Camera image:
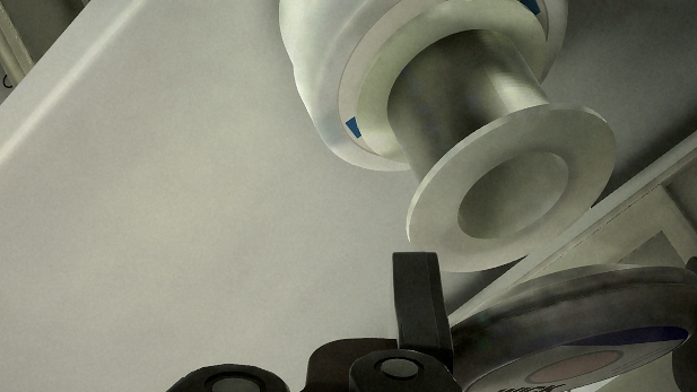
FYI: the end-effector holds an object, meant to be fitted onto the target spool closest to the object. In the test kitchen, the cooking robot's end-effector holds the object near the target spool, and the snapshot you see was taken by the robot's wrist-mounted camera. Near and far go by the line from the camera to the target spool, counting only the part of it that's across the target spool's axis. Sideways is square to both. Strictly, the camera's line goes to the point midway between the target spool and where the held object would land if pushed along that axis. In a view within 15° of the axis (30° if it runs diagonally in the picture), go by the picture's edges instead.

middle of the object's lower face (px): (551, 298)
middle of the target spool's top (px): (514, 197)
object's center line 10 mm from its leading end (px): (571, 359)
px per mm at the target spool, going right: 5.4
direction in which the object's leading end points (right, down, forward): [-0.21, -0.91, 0.37]
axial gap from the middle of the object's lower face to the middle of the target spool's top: 31.6 mm
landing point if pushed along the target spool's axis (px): (470, 155)
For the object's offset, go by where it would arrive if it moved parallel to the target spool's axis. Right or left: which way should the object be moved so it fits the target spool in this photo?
right
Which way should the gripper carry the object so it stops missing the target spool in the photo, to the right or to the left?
It should carry it to the right.
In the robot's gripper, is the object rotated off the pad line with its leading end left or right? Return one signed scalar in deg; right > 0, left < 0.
-14
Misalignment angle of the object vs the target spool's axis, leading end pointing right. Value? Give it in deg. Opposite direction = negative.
+11
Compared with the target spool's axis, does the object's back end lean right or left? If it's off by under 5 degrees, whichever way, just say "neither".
left
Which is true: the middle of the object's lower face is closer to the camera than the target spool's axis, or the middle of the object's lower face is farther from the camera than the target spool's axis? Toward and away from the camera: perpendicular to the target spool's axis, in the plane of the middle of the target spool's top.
closer
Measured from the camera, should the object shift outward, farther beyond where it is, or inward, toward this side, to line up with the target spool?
Outward
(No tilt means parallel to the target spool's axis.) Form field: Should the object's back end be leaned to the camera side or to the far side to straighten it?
The back end should be leaned 11° to the camera side.
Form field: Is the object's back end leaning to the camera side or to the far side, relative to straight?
The back end leans 11° to the far side.
